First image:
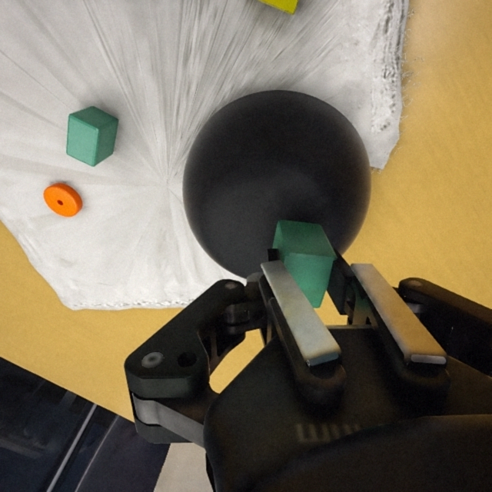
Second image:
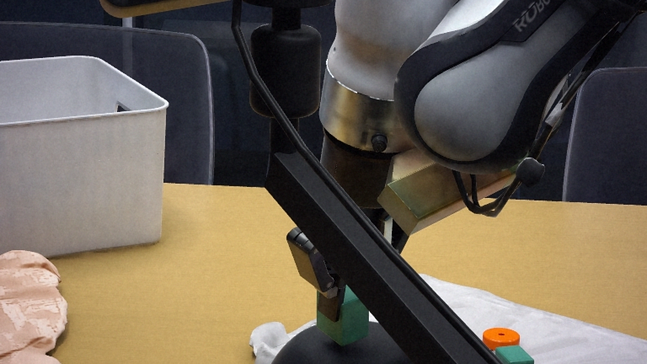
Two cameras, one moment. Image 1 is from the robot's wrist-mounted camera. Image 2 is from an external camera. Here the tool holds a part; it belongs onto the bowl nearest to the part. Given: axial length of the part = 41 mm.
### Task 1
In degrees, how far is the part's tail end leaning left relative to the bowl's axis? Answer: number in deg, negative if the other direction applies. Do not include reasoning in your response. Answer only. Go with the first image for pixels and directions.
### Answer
-7.7
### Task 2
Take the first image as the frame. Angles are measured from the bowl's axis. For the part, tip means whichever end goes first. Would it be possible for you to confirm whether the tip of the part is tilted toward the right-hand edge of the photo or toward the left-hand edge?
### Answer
It is tilted toward the left-hand edge.
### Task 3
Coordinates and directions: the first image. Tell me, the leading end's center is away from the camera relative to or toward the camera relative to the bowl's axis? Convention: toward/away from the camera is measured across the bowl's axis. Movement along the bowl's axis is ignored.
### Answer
Toward
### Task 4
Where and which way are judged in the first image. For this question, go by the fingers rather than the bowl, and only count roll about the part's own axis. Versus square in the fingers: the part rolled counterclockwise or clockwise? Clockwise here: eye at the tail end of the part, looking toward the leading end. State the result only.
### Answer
Clockwise
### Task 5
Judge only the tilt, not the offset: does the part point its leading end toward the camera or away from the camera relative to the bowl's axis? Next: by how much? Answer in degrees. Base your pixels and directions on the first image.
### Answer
Away, 6.5°
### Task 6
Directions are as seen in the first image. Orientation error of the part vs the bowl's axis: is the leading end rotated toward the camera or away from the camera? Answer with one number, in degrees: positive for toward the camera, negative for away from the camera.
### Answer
-6.5
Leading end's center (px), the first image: (293, 245)
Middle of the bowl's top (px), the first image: (268, 235)
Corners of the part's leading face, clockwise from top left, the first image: (278, 218), (320, 223), (307, 269), (268, 265)
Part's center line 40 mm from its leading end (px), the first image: (303, 281)
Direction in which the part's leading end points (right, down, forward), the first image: [0.00, -0.51, 0.86]
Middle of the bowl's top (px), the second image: (355, 339)
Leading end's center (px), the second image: (342, 332)
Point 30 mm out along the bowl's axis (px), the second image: (357, 307)
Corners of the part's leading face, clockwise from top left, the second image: (315, 327), (342, 317), (369, 336), (341, 347)
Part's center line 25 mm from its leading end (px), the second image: (342, 306)
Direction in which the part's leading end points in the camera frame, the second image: [-0.01, 0.89, 0.46]
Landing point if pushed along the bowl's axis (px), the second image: (341, 346)
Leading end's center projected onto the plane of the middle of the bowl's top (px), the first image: (293, 234)
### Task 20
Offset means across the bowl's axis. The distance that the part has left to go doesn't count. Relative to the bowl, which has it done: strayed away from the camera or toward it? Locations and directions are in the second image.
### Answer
toward
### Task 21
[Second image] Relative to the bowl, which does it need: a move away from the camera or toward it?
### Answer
away
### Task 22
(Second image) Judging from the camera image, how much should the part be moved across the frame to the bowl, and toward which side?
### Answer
11.7 mm toward the right
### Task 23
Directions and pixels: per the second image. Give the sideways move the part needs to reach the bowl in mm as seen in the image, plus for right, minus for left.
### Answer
+11.7 mm
